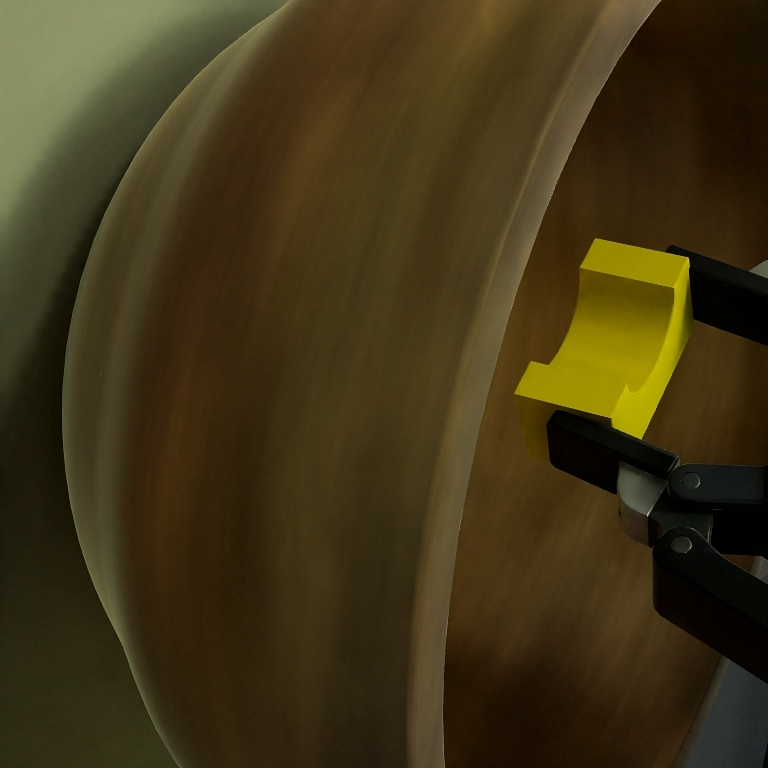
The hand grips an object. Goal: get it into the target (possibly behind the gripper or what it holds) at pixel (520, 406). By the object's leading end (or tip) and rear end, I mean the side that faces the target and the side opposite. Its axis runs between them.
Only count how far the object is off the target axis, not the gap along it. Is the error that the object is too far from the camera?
Yes

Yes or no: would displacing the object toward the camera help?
Yes

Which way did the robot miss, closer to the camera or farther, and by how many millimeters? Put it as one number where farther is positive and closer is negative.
+2 mm

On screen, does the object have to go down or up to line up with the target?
Down

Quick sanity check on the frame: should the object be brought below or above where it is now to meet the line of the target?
Below
